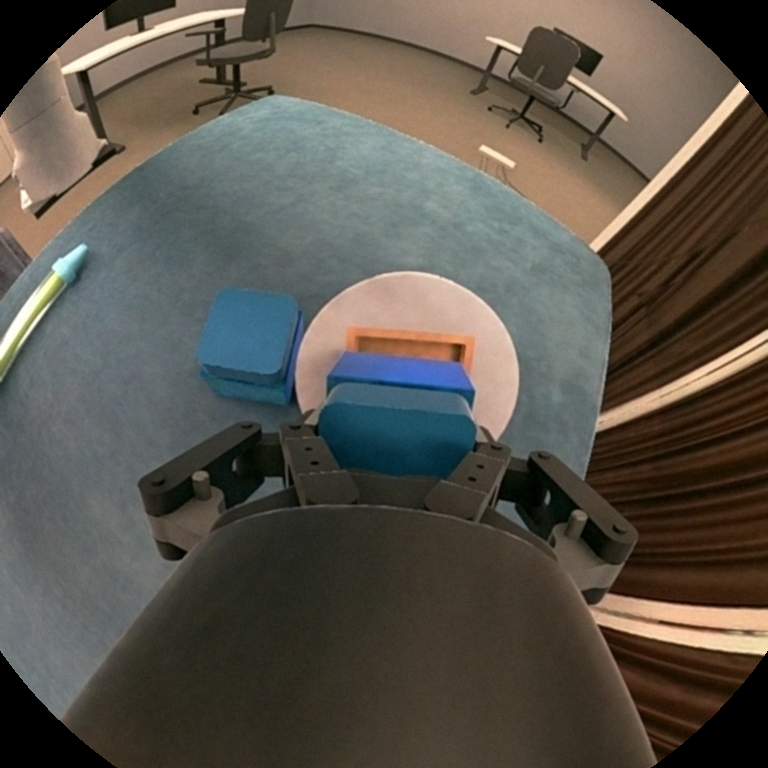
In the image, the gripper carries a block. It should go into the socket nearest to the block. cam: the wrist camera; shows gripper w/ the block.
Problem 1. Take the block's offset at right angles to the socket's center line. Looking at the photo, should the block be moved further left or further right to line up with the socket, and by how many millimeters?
Further right, 4 mm
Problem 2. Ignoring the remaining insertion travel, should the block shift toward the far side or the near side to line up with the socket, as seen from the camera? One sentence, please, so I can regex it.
It should shift toward the near side.
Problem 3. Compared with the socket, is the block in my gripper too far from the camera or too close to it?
It's too far from the camera.
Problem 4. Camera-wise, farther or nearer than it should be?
Farther
